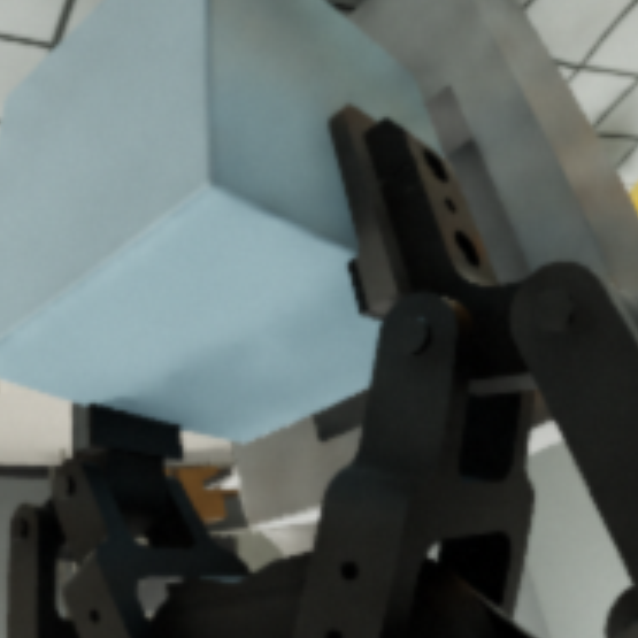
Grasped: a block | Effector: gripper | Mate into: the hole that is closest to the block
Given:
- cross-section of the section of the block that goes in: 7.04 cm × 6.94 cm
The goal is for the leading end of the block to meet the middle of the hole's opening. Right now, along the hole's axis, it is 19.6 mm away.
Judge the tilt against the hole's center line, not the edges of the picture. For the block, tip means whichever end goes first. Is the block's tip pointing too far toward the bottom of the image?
Yes
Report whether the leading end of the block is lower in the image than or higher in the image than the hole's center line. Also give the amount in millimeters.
Lower, 1 mm
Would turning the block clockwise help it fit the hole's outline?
Yes.
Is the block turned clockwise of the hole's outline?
No.
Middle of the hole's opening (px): (387, 269)
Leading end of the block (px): (334, 260)
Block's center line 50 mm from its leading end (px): (165, 175)
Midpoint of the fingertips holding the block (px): (229, 235)
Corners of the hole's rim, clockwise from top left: (267, 219), (449, 83), (557, 331), (319, 443)
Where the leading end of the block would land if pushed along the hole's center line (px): (386, 271)
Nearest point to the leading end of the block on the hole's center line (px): (335, 257)
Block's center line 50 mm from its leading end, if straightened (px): (155, 213)
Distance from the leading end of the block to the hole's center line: 1 mm
